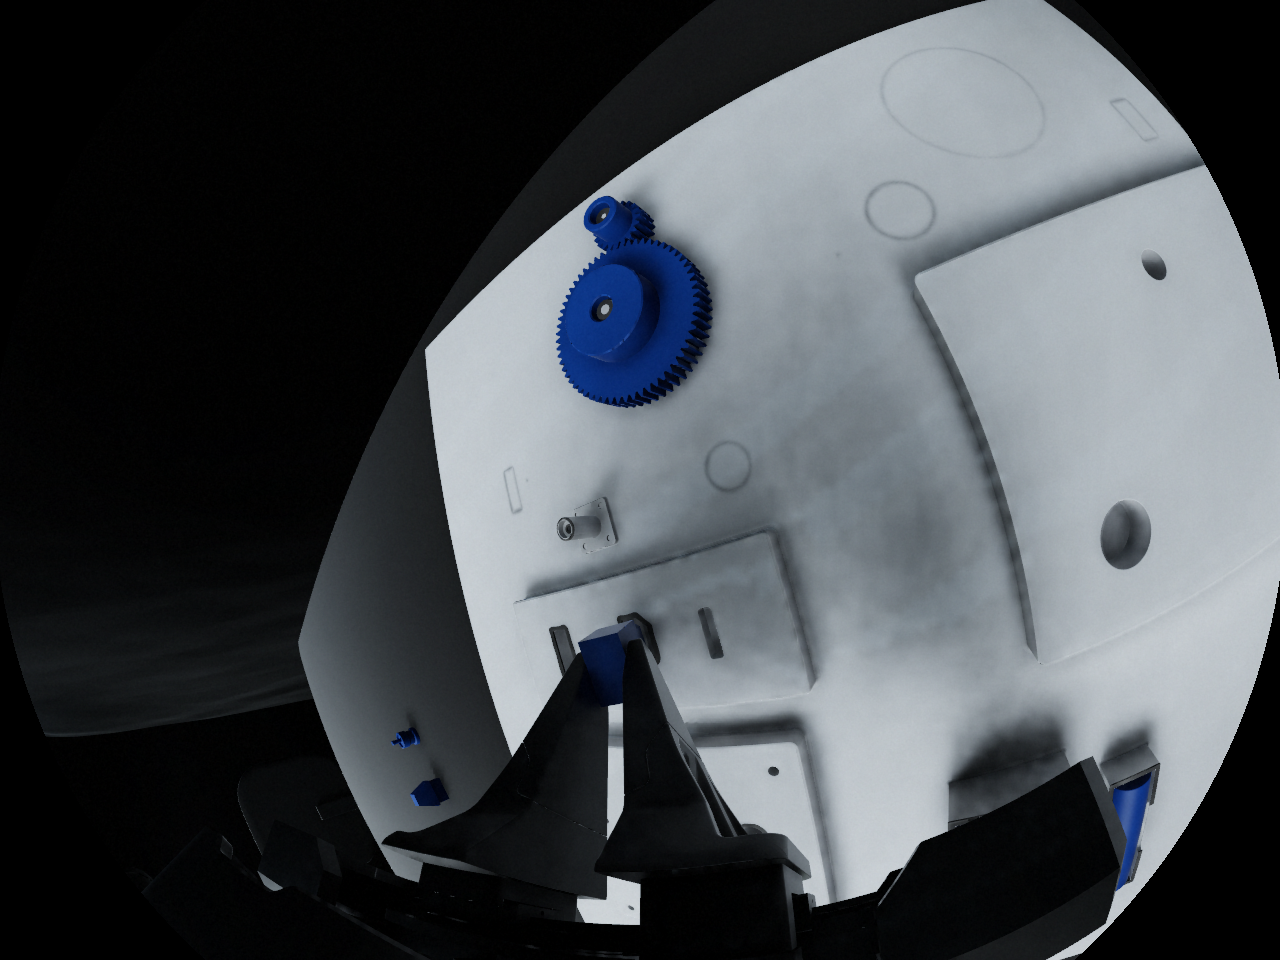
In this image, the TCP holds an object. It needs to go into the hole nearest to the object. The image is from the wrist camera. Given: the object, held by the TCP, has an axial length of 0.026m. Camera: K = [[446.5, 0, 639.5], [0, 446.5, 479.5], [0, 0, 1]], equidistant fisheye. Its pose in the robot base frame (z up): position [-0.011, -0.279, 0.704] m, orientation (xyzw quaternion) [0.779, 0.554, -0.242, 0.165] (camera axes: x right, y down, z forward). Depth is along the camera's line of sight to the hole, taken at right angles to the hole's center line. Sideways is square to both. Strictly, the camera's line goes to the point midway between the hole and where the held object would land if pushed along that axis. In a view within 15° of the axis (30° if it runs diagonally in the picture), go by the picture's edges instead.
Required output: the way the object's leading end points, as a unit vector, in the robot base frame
[-0.05, -0.33, -0.94]
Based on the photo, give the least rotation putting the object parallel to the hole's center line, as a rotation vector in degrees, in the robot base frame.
[19, -3, 0]
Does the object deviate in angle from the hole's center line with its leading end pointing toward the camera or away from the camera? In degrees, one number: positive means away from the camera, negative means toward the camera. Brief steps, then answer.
Leading end at (634, 645)
20 mm back along its center line: (615, 664)
If it were straight, that would be at (595, 664)
The difference has a component of 15.0 px toward the camera
At about 2.41 px/mm, that's 15.0 / 2.41 = 6.2 mm
Its back end leans asin(6.2 / 20) = 18° that way, so its leading end points away from the camera
So: 18
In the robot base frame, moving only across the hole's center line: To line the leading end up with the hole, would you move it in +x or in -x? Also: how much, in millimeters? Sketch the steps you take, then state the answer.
Move down in the image ≈ 0.3 mm, along [0.97, 0.25, 0.00]
Move away from the camera ≈ 0.1 mm, along [0.25, -0.97, 0.00]
x: 0.3 × 0.97 + 0.1 × 0.25 = 0.3 mm
So: 0.3 mm +x
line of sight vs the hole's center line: 39°
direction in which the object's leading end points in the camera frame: [0.25, 0.08, 0.96]
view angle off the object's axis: 23°
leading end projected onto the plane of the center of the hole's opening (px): (639, 643)
